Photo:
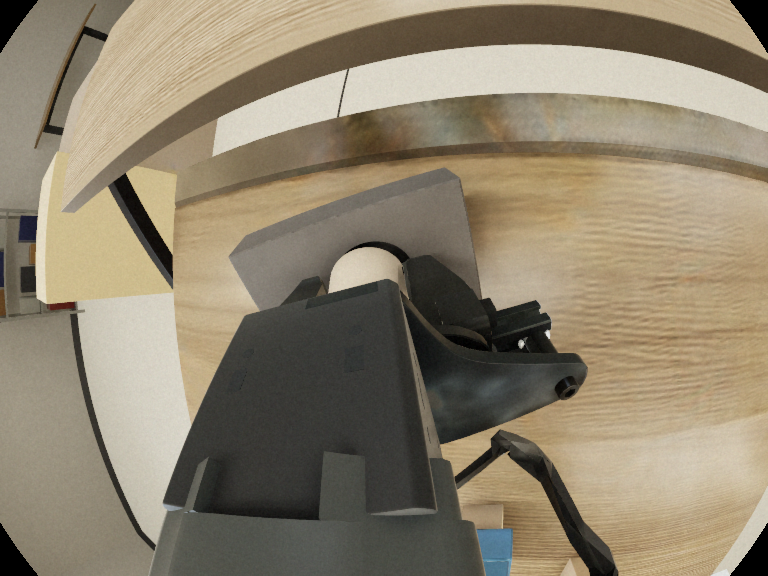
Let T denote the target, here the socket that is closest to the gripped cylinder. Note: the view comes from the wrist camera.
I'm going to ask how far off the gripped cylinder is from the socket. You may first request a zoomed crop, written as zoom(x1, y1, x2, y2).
zoom(300, 190, 460, 350)
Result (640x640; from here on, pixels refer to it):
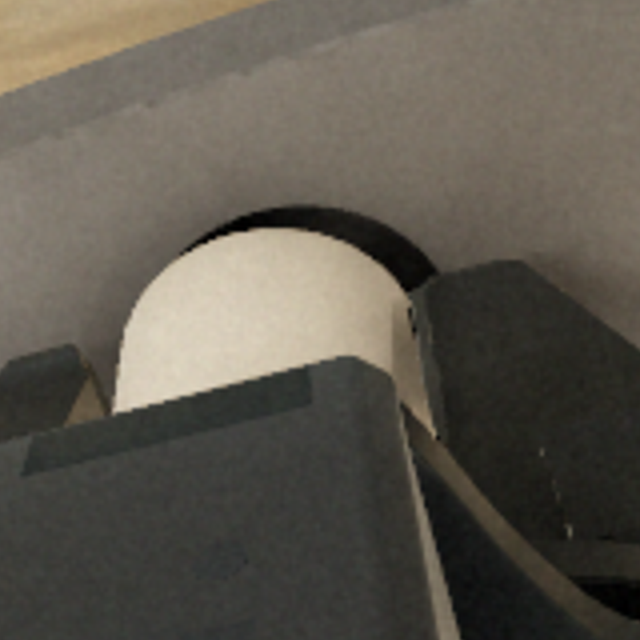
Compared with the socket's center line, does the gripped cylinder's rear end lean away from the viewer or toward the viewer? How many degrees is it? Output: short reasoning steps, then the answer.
If it were straight, the gripped cylinder would be seen about 30° from end-on
It's seen about 31° from end-on
Its rear end leans 31 - 30 = 1° away from the viewer, so its leading end points toward the viewer
=> Away, 1 deg
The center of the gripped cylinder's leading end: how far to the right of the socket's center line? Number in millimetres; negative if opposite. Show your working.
Leading end at [272, 361], socket at [299, 351]
Gap along the axis ≈ 1.9 mm
Pushed straight in, it lands at [271, 351]
Its miss has a component of 27.2 px to the left
Scale that way ≈ 9.78 px/mm
Offset = 27.2 / 9.78 = 2.8 mm
=> -2.8
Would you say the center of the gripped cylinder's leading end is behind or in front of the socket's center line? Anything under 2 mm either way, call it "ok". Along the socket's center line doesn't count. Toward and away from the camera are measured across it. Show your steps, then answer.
Leading end at [272, 361], socket at [299, 351]
Gap along the axis ≈ 1.9 mm
Pushed straight in, it lands at [271, 351]
Its miss has a component of 1.3 px toward the viewer
Scale that way ≈ 8.48 px/mm
Offset = 1.3 / 8.48 = 0.2 mm
=> ok
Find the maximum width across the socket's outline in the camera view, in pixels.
320 px
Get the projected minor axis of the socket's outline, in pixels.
272 px
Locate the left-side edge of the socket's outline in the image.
[138, 362]
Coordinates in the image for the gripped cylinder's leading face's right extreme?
[422, 351]
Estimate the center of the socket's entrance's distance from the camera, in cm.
12.7 cm
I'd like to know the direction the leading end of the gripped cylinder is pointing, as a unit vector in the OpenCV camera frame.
[-0.07, -0.53, 0.84]
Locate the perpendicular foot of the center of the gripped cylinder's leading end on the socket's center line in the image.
[299, 360]
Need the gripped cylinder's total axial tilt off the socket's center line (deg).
1 deg
